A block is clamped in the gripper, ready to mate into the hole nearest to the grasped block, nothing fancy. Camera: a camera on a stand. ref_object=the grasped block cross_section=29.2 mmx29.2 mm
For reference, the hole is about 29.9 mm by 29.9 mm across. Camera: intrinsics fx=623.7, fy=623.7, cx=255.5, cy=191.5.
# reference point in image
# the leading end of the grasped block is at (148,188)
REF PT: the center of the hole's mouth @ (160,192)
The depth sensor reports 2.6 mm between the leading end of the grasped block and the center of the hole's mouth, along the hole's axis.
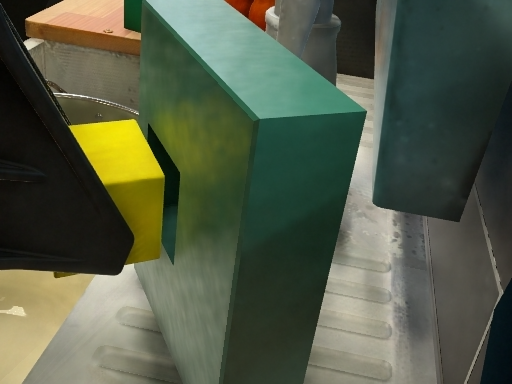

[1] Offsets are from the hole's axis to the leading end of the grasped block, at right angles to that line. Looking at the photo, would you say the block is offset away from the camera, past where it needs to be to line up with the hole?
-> Yes

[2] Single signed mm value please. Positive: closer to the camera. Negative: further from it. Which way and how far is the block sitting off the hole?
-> -3

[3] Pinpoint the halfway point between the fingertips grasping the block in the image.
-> (112,224)

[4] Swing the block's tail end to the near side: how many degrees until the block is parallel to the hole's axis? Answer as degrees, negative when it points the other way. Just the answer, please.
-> 1

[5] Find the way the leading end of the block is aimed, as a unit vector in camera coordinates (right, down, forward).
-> [0.91, -0.14, 0.40]

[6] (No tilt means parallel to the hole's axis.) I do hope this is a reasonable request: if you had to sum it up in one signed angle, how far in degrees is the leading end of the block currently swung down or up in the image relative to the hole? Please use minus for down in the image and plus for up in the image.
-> +2°

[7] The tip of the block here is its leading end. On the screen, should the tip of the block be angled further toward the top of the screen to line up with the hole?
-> No

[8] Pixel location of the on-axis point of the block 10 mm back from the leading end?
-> (113,193)

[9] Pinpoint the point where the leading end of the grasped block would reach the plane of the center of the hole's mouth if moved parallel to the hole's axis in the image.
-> (157,187)

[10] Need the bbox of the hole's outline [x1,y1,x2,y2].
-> [144, 122, 180, 266]

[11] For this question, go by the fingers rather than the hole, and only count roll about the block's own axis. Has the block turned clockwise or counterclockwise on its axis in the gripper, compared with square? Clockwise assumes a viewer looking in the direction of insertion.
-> clockwise

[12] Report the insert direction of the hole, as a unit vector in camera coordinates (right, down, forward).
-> [0.91, -0.11, 0.41]

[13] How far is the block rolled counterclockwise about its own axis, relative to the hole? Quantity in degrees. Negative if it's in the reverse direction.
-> -5

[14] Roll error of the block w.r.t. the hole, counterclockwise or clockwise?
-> clockwise
